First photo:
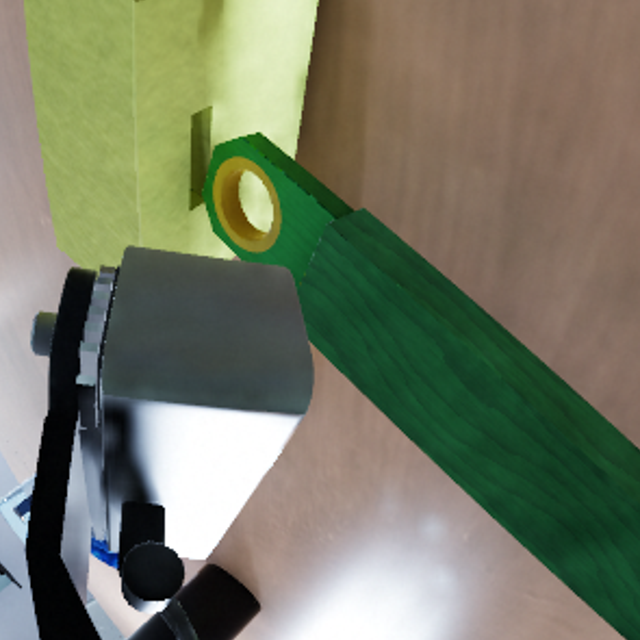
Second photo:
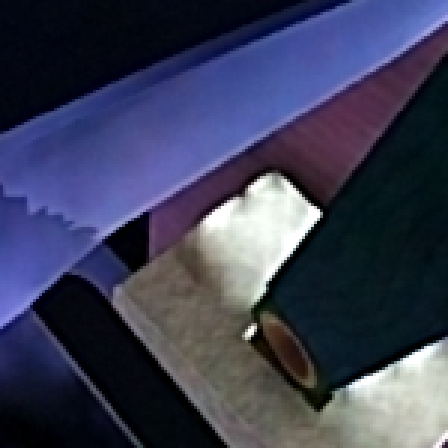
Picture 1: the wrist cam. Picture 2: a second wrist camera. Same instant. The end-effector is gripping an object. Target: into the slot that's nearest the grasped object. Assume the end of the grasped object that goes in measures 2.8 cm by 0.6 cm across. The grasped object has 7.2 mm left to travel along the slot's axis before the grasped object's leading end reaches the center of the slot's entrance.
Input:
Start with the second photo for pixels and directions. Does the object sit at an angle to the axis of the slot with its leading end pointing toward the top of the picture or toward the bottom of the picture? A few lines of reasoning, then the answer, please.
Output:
Leading end at (284, 354)
50 mm back along its center line: (341, 308)
If it were straight, that would be at (344, 268)
The difference has a component of 38.8 px toward the bottom of the picture
At about 4.46 px/mm, that's 38.8 / 4.46 = 8.7 mm
Its rear end leans asin(8.7 / 50) = 10° that way, so its leading end points toward the top of the picture
Answer: Up
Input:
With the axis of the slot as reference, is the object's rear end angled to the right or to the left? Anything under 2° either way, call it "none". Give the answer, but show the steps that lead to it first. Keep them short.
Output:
Leading end at (284, 354)
50 mm back along its center line: (341, 308)
If it were straight, that would be at (344, 268)
The difference has a component of 3.9 px to the left
At about 4.72 px/mm, that's 3.9 / 4.72 = 0.8 mm
Its rear end leans asin(0.8 / 50) = 1° that way, so its leading end points to the right
Answer: none
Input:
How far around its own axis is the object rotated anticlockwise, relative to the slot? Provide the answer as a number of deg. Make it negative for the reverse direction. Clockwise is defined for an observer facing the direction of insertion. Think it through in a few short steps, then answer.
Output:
Across its leading end, its midline runs from (265, 327) to (302, 381)
Matched to the slot, that would run from (262, 329) to (306, 378)
So it's rolled about 8° clockwise
Answer: -8
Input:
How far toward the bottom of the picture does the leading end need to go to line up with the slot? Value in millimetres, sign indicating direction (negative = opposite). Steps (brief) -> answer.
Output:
Leading end at (284, 354), slot at (288, 366)
Gap along the axis ≈ 7.2 mm
Pushed straight in, it lands at (277, 363)
Its miss has a component of 1.8 px toward the top of the picture
Scale that way ≈ 3.51 px/mm
Offset = 1.8 / 3.51 = 0.5 mm
Answer: 0.5
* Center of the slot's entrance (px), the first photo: (200, 160)
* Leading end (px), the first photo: (216, 167)
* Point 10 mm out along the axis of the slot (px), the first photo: (229, 177)
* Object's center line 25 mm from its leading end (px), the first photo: (287, 231)
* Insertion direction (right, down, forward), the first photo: [-0.78, -0.48, 0.41]
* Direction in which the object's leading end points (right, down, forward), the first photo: [-0.67, -0.62, 0.42]
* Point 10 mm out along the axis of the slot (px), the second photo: (298, 353)
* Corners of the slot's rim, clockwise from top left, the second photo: (241, 335), (259, 320), (334, 396), (317, 413)
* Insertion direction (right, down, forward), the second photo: [-0.25, 0.49, 0.84]
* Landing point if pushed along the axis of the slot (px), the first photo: (195, 154)
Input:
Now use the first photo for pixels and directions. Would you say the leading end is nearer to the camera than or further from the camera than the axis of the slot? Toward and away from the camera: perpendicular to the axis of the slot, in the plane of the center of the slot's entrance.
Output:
Nearer
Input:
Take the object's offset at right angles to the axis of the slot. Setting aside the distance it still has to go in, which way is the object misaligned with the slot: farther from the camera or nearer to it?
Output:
Nearer
